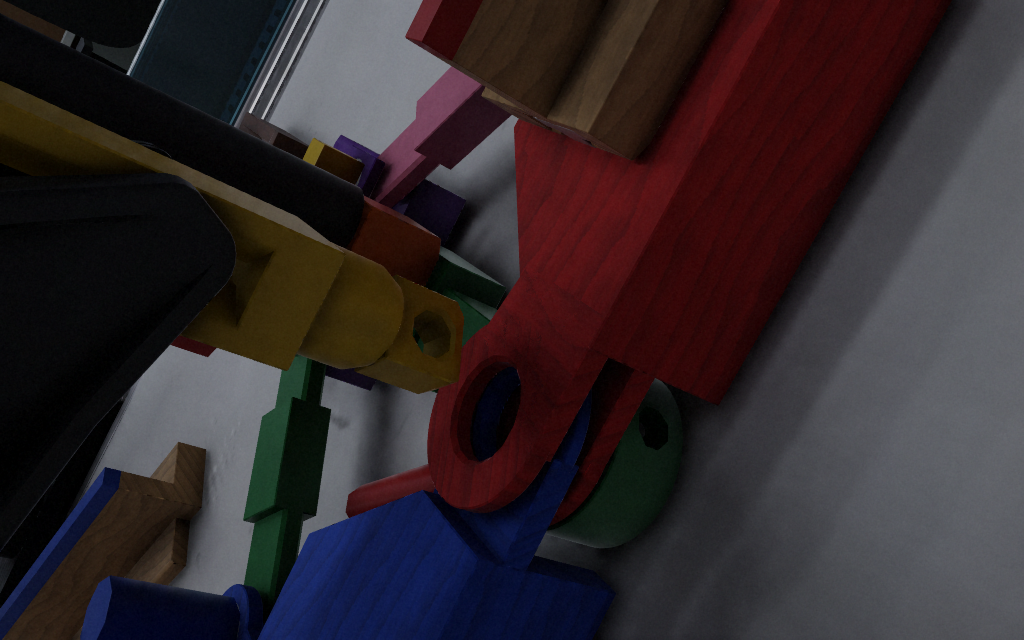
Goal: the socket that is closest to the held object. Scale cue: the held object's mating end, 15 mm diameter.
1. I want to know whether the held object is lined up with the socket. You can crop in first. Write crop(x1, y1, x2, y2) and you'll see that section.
crop(110, 80, 610, 580)
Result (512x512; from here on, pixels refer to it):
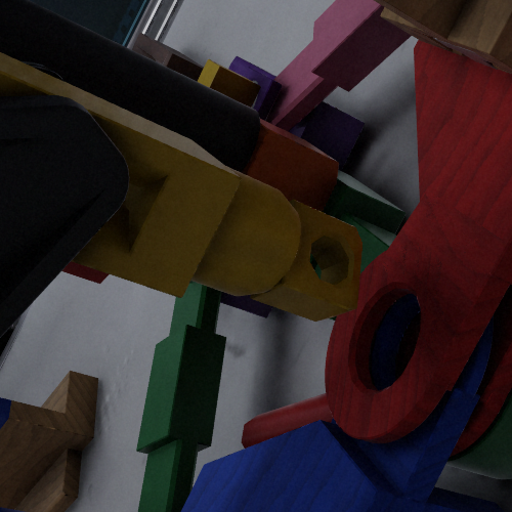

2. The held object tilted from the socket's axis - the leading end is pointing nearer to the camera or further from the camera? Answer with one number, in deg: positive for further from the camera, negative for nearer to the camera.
4

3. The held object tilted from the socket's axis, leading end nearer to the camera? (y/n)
no

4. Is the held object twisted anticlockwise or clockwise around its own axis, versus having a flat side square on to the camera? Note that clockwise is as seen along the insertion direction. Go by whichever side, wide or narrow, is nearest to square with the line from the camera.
anticlockwise

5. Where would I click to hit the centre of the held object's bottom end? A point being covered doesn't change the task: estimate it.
(349, 279)

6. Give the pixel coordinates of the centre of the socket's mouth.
(383, 337)

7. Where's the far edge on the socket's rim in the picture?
(356, 325)

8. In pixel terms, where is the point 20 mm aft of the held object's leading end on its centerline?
(251, 240)

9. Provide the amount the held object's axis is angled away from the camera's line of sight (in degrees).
56

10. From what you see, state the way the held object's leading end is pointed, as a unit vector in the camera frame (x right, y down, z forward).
[0.73, 0.33, 0.60]

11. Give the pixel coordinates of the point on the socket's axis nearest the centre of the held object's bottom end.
(337, 320)

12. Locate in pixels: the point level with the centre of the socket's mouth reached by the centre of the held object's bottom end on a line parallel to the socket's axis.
(394, 297)
